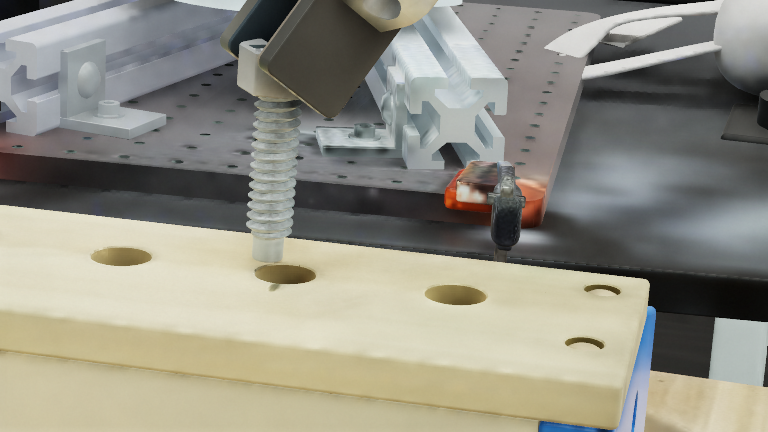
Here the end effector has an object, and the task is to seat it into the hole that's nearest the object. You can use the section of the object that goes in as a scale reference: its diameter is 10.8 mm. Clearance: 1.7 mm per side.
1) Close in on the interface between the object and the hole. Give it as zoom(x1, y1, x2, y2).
zoom(180, 130, 390, 340)
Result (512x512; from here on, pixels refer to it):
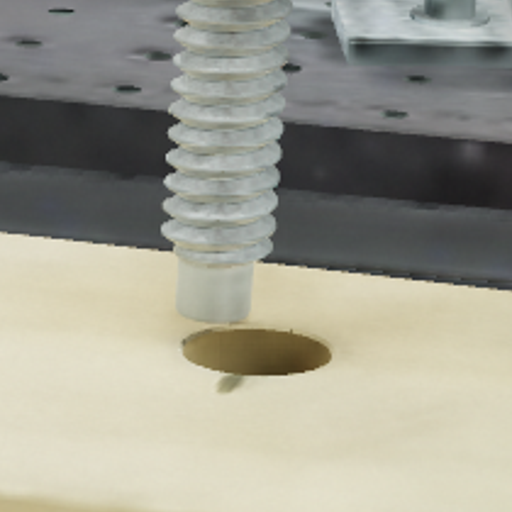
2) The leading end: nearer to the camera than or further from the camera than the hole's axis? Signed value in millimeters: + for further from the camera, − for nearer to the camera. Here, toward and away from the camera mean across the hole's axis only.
3.2
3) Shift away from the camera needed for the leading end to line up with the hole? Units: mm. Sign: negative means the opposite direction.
-3.2
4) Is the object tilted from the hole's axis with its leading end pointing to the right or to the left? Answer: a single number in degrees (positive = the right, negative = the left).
-2
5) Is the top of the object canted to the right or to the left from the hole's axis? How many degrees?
Right, 2°
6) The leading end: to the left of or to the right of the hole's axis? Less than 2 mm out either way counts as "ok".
Left
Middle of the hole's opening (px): (257,350)
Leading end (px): (212,314)
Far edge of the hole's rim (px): (257,325)
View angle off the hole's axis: 71°
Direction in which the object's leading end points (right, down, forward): [-0.09, 0.95, 0.29]
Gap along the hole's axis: 2.5 mm
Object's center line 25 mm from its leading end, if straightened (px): (221,65)
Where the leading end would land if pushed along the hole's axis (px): (211,338)
